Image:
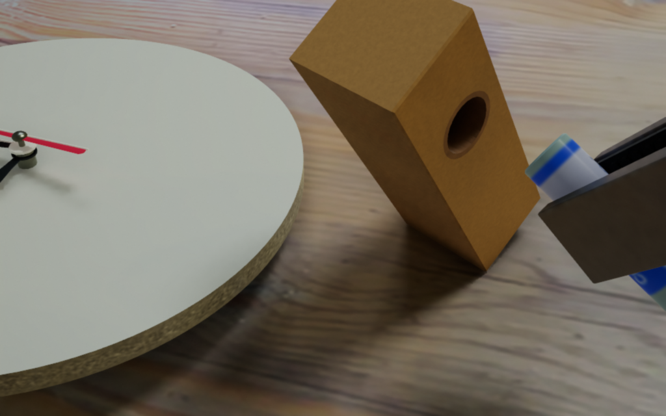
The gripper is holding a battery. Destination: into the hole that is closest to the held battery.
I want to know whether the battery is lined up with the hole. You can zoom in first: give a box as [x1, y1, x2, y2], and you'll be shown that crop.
[420, 50, 610, 240]
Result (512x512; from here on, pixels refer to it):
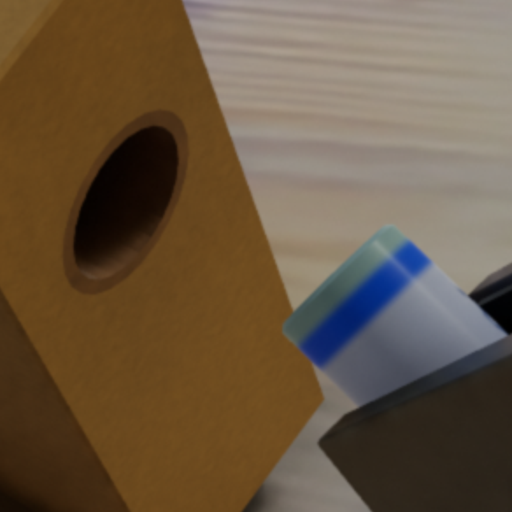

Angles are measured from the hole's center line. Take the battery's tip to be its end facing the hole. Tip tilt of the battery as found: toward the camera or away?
As found, the tip is tilted 21° toward the camera.

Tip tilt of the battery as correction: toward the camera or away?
As correction, the tip should be tilted 21° away from the camera.
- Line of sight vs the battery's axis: 88°

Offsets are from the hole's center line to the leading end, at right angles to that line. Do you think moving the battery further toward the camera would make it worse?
Yes
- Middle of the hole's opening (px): [126, 203]
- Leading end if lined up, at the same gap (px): [329, 304]
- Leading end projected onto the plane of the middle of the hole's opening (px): [127, 175]

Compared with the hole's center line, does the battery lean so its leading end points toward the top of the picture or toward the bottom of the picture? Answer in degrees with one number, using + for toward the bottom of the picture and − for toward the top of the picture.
-18

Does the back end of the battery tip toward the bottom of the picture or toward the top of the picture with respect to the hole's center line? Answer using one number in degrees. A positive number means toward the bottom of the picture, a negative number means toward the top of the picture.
18
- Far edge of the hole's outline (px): [161, 220]
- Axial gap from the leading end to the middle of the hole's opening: 0.024 m
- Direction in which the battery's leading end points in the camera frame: [-0.68, -0.71, 0.16]

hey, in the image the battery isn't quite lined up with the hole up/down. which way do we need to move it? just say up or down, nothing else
down
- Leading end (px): [333, 275]
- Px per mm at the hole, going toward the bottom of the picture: 10.2
